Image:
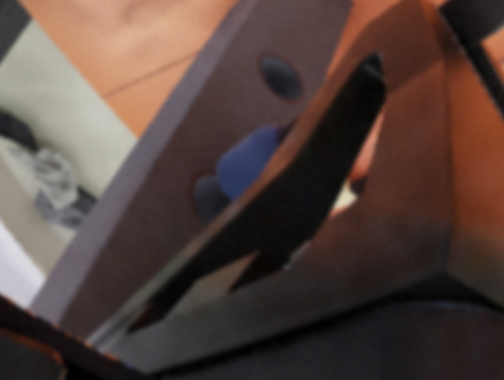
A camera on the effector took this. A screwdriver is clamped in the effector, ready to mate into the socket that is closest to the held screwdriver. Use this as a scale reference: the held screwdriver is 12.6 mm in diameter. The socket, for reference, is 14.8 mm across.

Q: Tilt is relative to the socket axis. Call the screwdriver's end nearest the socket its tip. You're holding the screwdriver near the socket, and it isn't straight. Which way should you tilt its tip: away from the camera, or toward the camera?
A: toward
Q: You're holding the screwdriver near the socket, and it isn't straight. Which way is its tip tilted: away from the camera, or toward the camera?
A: away
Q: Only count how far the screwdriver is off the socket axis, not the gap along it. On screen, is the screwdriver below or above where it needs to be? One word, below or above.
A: above
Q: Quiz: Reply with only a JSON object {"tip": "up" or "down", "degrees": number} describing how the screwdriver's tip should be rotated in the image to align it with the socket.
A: {"tip": "down", "degrees": 2}
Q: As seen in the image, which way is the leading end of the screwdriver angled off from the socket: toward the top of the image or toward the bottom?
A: top
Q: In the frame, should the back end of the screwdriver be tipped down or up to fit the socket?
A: up
